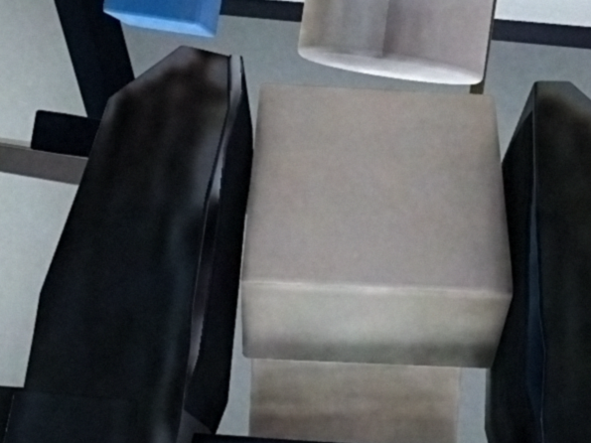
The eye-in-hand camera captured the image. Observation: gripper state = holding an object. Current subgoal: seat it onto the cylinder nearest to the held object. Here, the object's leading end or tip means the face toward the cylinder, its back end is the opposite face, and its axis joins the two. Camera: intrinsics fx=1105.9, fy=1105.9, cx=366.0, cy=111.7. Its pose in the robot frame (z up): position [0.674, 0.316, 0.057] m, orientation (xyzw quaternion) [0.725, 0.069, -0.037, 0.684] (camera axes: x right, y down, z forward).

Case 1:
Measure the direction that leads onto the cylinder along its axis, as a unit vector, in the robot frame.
[0.00, 0.00, -1.00]
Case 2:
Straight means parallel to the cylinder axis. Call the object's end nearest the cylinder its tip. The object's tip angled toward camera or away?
away
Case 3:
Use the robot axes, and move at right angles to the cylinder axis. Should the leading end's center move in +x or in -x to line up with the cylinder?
+x
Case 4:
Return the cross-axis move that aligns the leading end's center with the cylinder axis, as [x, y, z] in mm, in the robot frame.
[1.3, -17.8, 0.0]
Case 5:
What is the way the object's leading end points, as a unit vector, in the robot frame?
[-0.08, -0.64, -0.76]
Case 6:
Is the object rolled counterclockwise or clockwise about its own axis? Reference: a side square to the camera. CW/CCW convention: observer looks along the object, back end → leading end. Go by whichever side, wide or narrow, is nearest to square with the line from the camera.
Clockwise
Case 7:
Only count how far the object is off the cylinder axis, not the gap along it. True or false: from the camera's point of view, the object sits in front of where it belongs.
True
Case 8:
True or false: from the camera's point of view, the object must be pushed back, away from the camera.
True
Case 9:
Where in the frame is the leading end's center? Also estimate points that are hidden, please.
(361, 240)
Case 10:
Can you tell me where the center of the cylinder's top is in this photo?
(388, 70)
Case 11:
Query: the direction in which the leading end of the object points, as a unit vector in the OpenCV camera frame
[0.01, -0.73, 0.69]
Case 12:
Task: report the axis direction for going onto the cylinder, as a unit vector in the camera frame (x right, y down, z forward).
[0.15, -0.99, 0.06]
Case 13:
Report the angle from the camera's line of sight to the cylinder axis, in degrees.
84
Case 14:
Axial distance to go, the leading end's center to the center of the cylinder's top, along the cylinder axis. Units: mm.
26 mm
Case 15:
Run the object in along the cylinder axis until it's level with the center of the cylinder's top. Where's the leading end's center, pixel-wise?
(388, 57)
